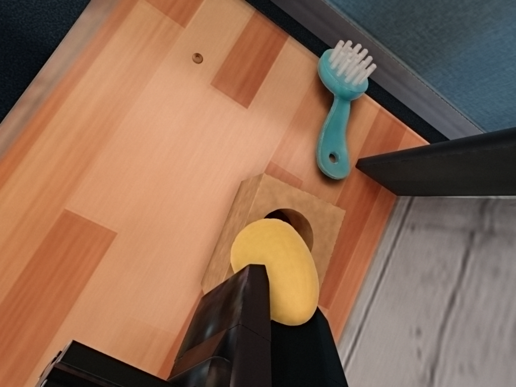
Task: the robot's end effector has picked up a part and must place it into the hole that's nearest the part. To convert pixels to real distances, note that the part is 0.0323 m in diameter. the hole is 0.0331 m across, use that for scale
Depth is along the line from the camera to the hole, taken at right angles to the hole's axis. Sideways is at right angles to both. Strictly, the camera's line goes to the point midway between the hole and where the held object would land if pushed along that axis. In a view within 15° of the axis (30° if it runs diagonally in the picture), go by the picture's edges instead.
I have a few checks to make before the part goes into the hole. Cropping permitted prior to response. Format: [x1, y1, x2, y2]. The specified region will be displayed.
[160, 160, 380, 380]
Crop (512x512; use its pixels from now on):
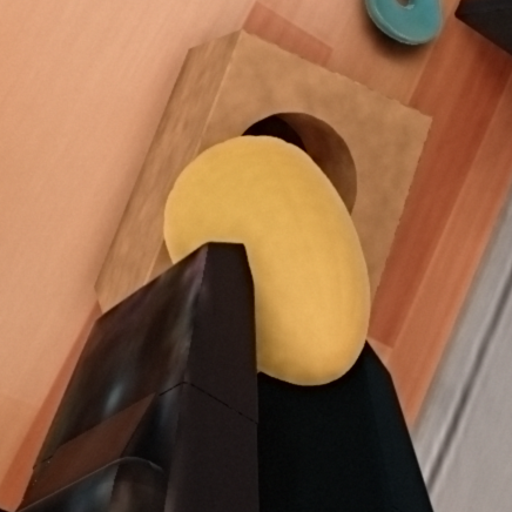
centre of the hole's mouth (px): [291, 186]
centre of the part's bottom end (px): [248, 216]
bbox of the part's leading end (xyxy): [163, 134, 328, 293]
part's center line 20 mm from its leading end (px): [279, 269]
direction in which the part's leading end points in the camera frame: [-0.22, -0.21, 0.95]
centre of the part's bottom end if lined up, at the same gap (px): [324, 196]
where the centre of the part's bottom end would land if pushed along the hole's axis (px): [222, 203]

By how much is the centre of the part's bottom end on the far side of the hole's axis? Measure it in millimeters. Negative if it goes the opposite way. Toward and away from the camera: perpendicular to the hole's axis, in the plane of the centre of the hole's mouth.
-13.8

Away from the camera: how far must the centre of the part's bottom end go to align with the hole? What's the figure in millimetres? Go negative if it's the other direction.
13.8
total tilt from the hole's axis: 15°
